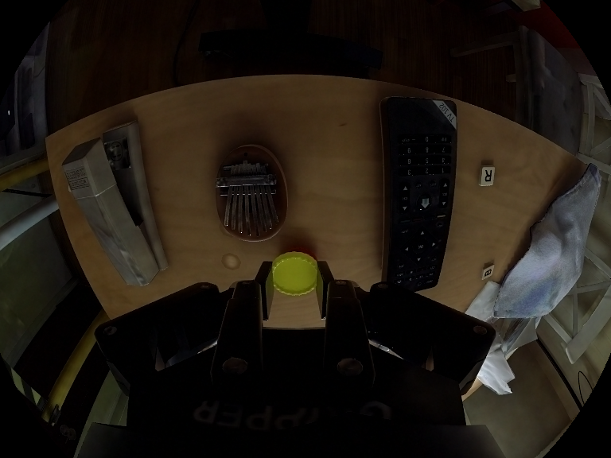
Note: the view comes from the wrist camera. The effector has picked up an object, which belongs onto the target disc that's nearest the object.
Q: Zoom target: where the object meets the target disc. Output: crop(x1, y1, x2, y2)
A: crop(210, 130, 370, 290)
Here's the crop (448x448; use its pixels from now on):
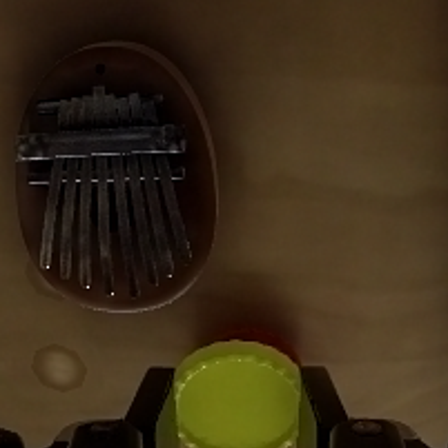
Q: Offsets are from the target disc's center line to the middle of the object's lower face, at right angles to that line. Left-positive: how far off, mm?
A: 3.4 mm
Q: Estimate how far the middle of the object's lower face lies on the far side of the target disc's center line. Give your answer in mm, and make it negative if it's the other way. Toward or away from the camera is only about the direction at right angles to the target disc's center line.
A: -21.6
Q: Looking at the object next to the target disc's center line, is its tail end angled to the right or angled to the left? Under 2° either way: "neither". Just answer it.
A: neither
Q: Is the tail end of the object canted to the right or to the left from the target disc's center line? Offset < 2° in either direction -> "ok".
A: ok
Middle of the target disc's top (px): (250, 387)
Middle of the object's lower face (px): (237, 396)
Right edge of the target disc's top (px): (305, 386)
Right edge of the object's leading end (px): (306, 395)
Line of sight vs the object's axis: 38°
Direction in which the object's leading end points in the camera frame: [-0.03, -0.46, 0.89]
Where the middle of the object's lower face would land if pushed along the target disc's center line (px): (238, 324)
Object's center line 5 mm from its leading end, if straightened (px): (237, 409)
